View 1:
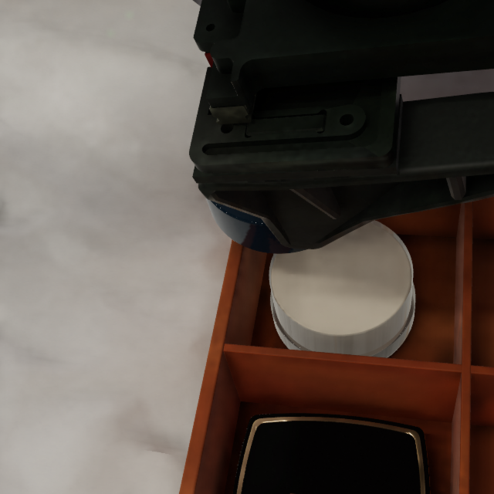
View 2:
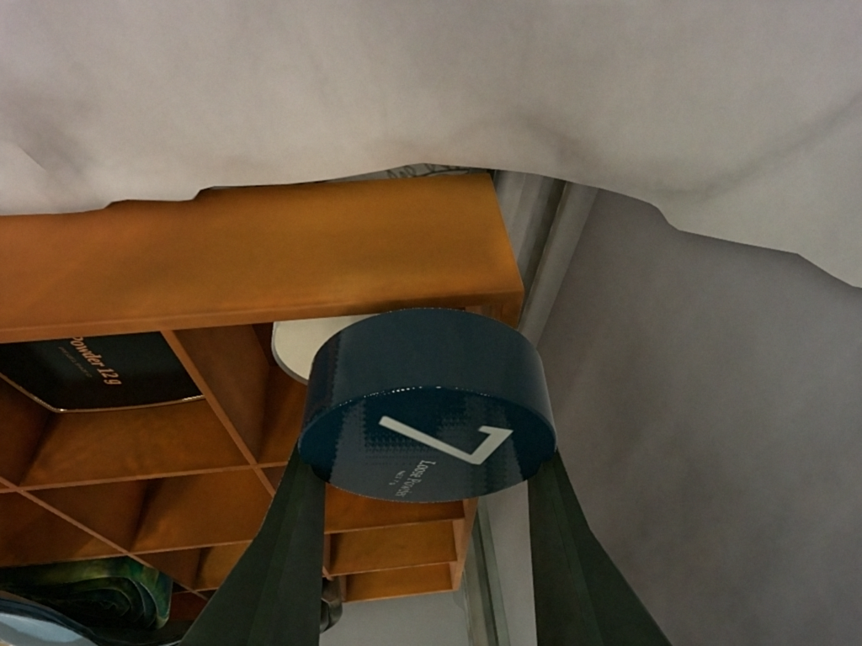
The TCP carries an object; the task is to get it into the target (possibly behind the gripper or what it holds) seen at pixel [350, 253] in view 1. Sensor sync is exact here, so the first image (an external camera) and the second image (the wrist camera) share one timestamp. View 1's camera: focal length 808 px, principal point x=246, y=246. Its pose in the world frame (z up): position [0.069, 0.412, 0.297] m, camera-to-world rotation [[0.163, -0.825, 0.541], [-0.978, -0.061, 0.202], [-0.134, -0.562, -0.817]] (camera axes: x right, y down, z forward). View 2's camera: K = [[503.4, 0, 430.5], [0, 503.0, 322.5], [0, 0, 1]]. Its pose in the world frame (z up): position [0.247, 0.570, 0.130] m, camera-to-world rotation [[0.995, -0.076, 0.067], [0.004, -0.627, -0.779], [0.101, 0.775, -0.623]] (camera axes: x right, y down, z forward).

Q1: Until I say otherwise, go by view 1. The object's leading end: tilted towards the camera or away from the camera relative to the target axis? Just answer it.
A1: away

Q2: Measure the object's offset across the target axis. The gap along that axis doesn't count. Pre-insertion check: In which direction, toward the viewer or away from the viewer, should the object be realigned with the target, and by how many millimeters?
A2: Toward the viewer, 24.9 mm

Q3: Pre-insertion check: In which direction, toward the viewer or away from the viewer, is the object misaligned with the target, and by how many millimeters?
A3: Away from the viewer, 24.9 mm

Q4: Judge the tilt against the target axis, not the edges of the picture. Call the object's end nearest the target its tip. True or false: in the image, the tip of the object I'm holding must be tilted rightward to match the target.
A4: False

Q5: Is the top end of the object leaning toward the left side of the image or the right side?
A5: Left side

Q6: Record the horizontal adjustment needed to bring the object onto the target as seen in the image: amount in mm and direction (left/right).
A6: 21.5 mm right
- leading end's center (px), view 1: x=284, y=185
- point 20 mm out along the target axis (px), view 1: x=349, y=221
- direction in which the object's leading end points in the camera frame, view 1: [0.16, 0.49, 0.85]
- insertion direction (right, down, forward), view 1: [0.13, 0.56, 0.82]
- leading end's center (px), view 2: x=426, y=383
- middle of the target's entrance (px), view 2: x=358, y=398
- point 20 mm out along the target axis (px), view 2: x=358, y=459
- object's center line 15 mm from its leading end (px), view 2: x=427, y=437
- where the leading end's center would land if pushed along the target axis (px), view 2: x=422, y=343
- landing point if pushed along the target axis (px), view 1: x=287, y=206
